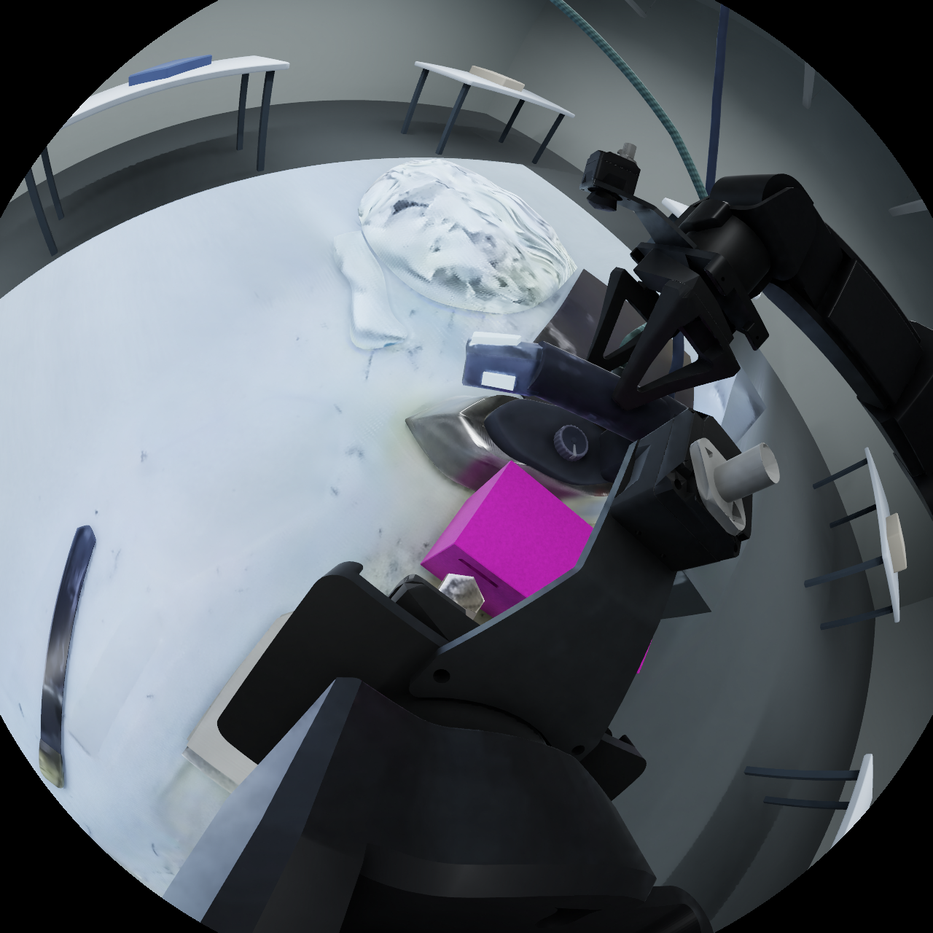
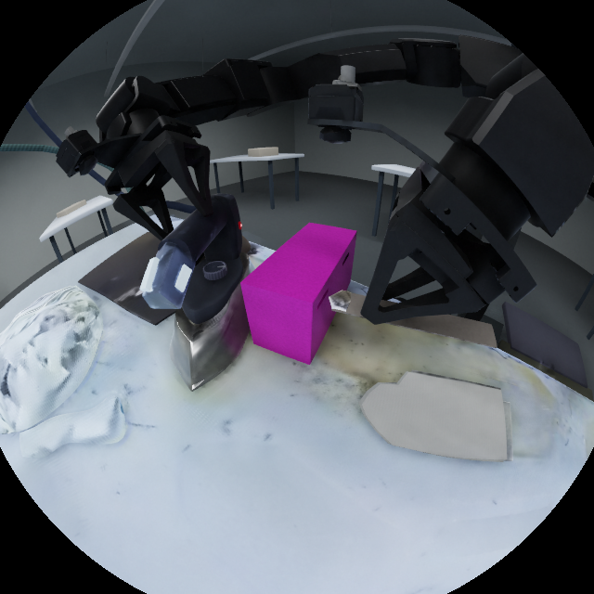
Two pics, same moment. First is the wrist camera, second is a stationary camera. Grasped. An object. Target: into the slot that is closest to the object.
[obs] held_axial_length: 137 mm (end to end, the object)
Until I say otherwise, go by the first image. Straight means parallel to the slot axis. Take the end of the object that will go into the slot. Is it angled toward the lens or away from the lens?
Away from the lens
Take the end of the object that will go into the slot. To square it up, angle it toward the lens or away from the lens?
Toward the lens
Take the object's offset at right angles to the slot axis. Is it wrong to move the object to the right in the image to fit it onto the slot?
No
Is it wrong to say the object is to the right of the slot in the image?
Yes
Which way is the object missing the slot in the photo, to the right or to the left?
It's missing it to the left.
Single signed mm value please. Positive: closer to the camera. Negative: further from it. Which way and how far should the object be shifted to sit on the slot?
-6
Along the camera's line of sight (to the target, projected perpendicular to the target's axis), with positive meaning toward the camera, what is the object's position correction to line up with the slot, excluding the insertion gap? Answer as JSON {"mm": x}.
{"mm": -6}
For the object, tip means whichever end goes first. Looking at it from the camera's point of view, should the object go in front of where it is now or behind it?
behind
